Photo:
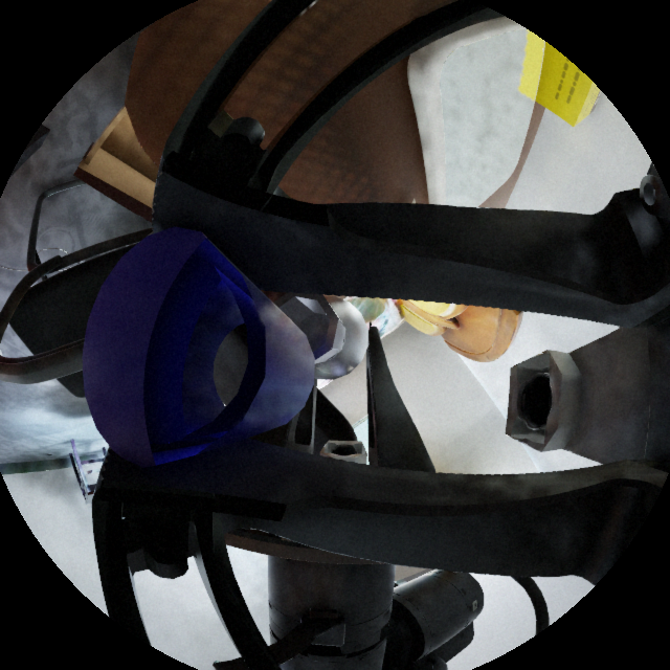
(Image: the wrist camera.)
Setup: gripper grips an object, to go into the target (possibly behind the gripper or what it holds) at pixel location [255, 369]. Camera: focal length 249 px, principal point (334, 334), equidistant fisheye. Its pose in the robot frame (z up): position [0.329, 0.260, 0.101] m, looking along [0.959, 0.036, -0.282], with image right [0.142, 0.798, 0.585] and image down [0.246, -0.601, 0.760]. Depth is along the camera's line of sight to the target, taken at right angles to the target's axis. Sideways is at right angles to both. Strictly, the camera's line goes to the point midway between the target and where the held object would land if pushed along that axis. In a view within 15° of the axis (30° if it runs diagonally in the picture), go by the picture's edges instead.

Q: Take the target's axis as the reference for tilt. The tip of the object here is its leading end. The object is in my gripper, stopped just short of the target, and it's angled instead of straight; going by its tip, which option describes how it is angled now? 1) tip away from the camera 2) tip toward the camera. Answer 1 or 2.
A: 2
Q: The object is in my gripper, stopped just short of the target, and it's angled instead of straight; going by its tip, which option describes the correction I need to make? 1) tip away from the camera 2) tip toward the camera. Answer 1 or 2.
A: 1
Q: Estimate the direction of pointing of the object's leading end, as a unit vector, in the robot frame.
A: [-0.98, -0.09, 0.16]
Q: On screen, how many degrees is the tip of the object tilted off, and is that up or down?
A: 8°, down
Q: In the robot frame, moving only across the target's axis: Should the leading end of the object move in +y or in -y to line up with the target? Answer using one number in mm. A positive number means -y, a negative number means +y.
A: 8.6
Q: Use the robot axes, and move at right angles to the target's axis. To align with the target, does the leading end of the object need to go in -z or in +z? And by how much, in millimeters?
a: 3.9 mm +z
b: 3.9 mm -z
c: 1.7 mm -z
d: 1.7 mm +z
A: a
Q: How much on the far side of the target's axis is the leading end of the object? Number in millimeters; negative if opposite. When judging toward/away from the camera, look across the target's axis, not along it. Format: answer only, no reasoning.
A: -0.4
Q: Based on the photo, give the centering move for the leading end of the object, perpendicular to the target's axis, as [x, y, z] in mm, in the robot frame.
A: [0.1, -8.6, 3.9]
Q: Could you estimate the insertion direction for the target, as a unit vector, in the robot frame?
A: [-1.00, 0.00, 0.04]
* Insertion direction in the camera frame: [-0.12, -0.22, -0.97]
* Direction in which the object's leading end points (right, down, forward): [-0.12, -0.07, -0.99]
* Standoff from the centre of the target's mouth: 7.2 mm
